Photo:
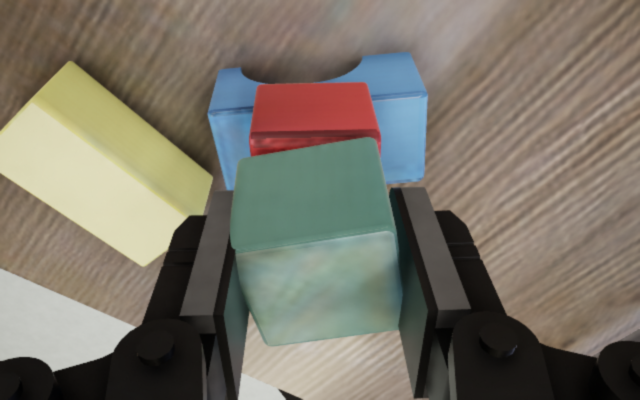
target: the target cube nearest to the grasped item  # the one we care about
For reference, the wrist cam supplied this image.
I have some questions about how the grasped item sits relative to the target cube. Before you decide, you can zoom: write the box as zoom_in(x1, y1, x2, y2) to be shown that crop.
zoom_in(140, 60, 410, 330)
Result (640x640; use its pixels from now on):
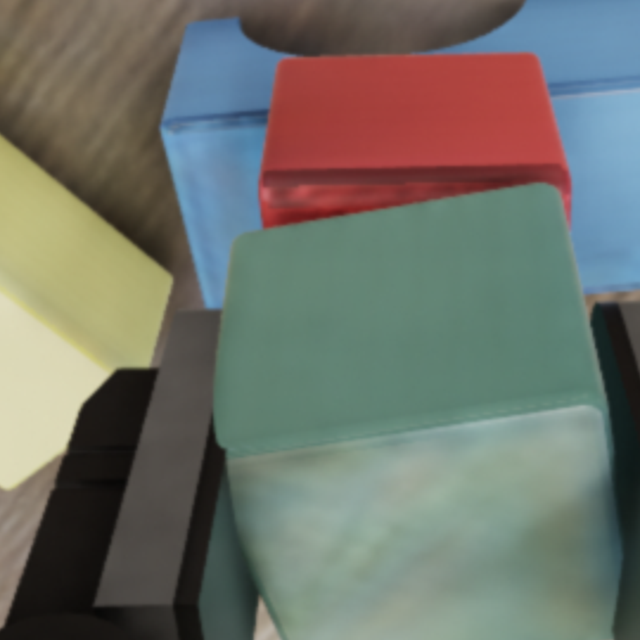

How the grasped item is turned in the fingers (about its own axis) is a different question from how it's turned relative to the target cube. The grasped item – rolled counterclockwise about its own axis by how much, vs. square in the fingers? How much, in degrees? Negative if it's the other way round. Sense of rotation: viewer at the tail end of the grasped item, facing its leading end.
10

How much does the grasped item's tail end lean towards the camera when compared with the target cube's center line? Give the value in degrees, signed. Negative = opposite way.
-4

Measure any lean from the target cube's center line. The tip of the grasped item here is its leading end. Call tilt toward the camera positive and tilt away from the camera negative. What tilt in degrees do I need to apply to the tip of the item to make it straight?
-4°

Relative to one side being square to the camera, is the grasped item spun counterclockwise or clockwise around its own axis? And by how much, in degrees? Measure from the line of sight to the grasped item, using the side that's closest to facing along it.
Counterclockwise, 9°

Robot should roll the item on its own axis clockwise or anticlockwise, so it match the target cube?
clockwise

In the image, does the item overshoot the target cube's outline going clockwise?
No.

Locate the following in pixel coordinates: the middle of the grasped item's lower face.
(421, 324)

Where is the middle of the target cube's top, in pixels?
(420, 314)

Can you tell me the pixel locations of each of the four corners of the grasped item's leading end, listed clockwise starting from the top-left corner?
(226, 229), (561, 172), (592, 408), (305, 451)

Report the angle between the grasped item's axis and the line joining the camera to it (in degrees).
40°

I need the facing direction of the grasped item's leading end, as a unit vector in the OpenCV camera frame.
[-0.03, -0.64, 0.77]

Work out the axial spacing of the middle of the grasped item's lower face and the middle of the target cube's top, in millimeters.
1 mm

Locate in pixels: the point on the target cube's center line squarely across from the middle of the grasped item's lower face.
(420, 322)

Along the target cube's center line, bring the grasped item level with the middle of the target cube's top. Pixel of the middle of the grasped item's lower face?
(421, 317)
